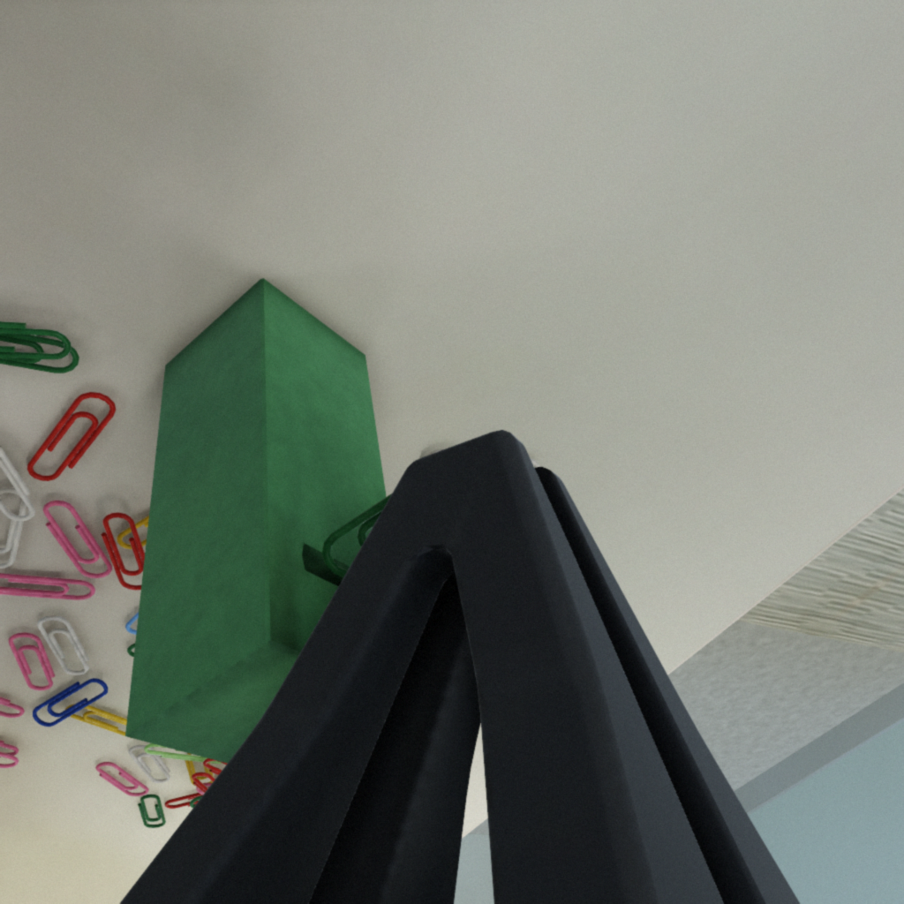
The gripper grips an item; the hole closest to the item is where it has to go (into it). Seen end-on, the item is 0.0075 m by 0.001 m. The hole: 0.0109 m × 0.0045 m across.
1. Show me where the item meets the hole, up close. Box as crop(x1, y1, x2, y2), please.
crop(200, 460, 390, 650)
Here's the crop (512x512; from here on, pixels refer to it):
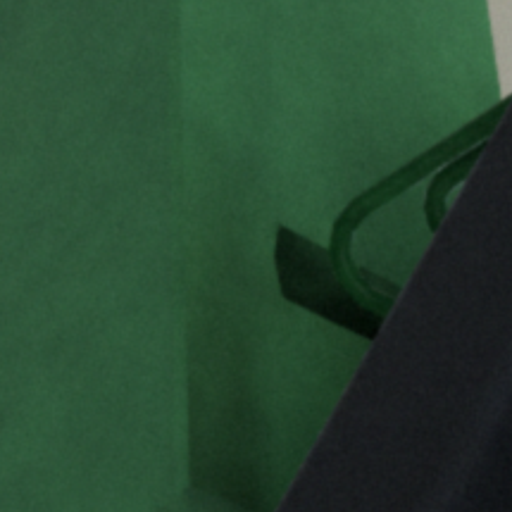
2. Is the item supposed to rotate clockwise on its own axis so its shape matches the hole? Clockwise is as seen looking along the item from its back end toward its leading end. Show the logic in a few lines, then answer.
Across its leading end, its midline runs from (308, 248) to (387, 334)
Matched to the hole, that would run from (305, 268) to (389, 314)
So it's rolled about 27° clockwise
Final answer: No
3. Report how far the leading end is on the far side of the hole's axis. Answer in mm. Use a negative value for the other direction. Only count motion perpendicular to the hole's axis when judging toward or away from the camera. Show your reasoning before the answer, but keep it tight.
Leading end at (348, 291), hole at (355, 297)
Gap along the axis ≈ 2.5 mm
Pushed straight in, it lands at (311, 316)
Its miss has a component of 46.9 px toward the camera
Scale that way ≈ 11.65 px/mm
Offset = 46.9 / 11.65 = 4.0 mm
Final answer: -4.0
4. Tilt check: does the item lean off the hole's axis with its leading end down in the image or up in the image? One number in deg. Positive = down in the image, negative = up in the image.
-1
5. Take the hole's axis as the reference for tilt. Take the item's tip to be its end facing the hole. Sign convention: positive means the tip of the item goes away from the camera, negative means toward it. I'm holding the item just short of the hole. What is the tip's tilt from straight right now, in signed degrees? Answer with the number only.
-2
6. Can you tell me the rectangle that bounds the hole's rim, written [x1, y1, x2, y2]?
[272, 220, 436, 372]
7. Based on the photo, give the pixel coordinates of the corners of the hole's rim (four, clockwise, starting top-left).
(272, 220), (428, 300), (436, 372), (275, 294)
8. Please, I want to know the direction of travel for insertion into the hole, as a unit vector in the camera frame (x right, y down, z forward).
[-0.76, 0.53, 0.38]
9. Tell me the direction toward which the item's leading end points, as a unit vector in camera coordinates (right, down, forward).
[-0.78, 0.52, 0.34]
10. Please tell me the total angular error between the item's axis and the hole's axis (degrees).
3°
